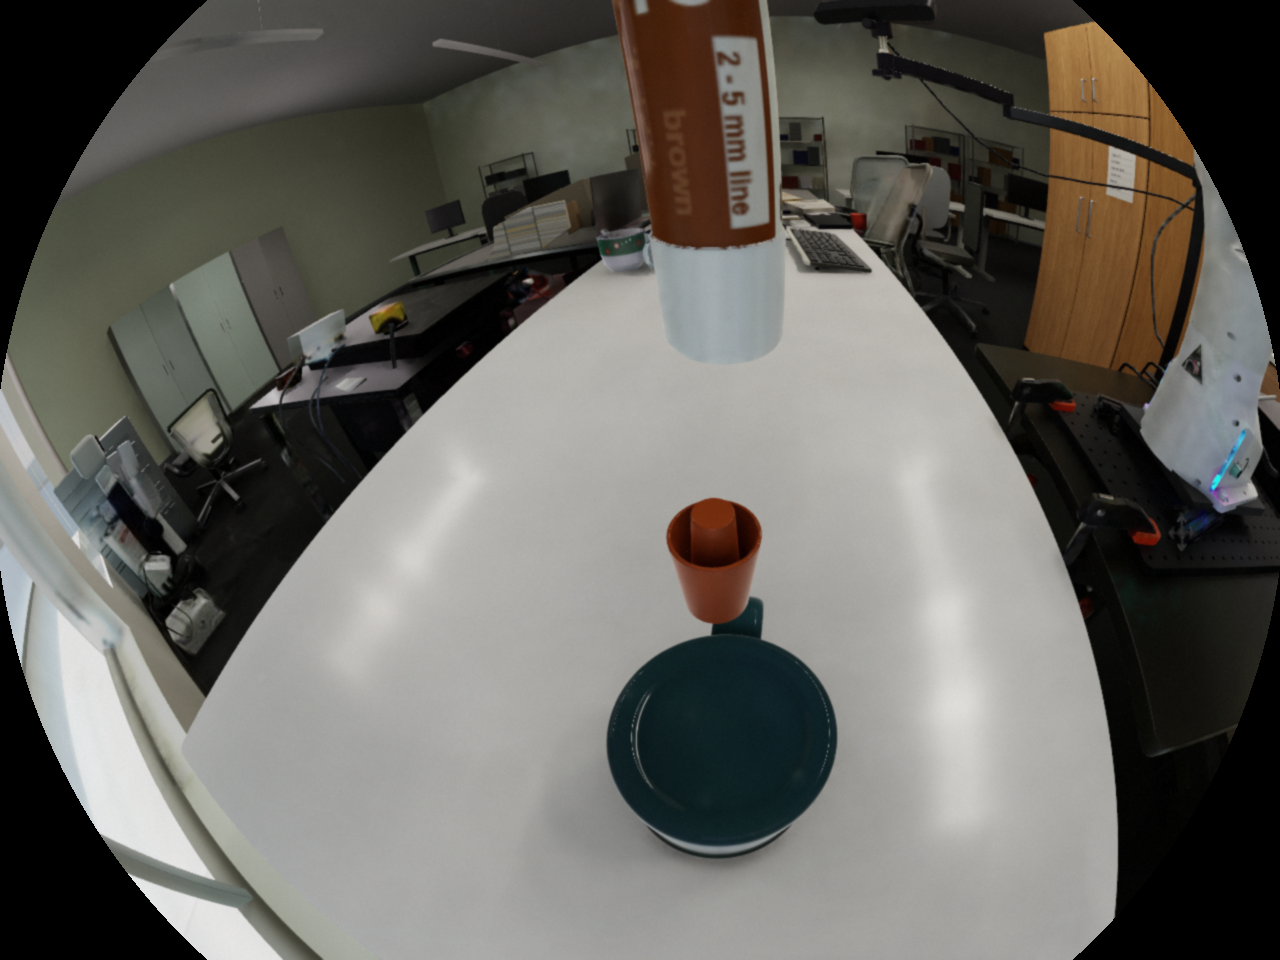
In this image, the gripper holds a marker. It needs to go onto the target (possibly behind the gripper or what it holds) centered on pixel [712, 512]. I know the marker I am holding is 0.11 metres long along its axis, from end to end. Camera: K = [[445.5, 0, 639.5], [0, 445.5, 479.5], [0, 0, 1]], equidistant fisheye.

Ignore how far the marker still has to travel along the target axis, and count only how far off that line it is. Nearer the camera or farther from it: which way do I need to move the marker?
Nearer the camera.

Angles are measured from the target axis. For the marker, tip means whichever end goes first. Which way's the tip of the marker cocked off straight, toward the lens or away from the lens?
Away

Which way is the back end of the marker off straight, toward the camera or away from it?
Toward the camera, by 7.8°.

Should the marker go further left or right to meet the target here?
left

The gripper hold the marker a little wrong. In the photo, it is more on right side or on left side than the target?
Right side

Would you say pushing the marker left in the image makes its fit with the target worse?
No
